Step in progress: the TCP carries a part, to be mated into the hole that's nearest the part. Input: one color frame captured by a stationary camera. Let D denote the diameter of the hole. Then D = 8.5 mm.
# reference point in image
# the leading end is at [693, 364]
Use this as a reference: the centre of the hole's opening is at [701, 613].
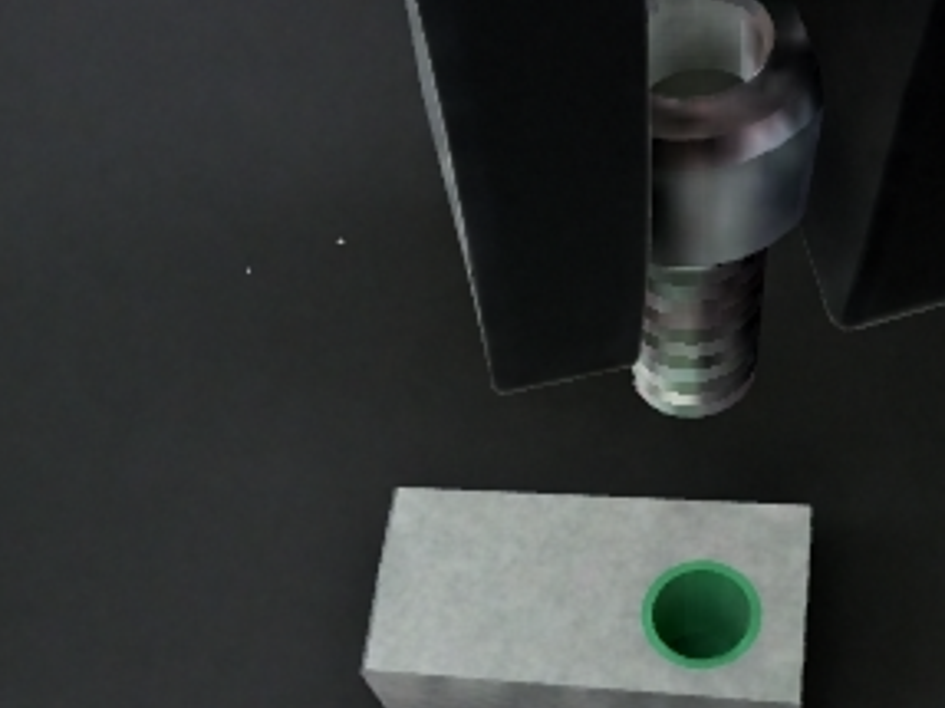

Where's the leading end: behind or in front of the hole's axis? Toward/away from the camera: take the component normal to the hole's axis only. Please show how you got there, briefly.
Leading end at [693, 364], hole at [701, 613]
Gap along the axis ≈ 31.2 mm
Pushed straight in, it lands at [689, 574]
Its miss has a component of 39.4 px away from the viewer
Scale that way ≈ 10.39 px/mm
Offset = 39.4 / 10.39 = 3.8 mm
Answer: behind
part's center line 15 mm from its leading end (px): [695, 191]
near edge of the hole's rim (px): [699, 659]
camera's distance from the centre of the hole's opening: 10.5 cm
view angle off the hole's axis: 24°
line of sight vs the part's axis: 35°
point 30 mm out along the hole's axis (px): [709, 425]
